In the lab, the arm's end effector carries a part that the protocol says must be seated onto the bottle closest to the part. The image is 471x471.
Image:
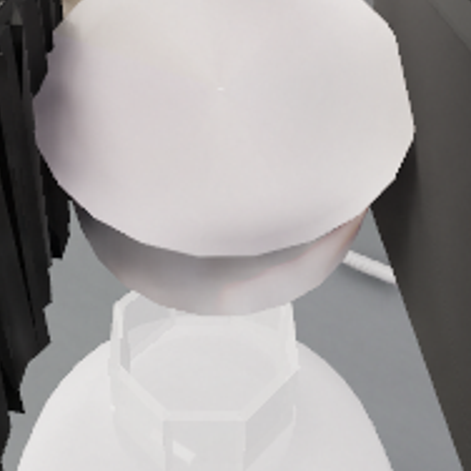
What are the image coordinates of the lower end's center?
(218, 178)
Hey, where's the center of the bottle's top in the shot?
(202, 334)
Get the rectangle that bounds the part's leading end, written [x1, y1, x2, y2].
[74, 68, 366, 316]
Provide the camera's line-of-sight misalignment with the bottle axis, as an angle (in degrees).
35°
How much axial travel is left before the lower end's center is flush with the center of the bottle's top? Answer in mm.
28.3 mm
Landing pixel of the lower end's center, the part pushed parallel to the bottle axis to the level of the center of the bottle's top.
(216, 332)
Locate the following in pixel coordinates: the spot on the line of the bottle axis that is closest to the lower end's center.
(202, 180)
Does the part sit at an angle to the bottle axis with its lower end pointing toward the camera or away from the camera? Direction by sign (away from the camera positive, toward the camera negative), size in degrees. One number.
15
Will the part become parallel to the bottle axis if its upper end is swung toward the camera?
no
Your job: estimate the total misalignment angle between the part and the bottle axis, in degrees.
15°
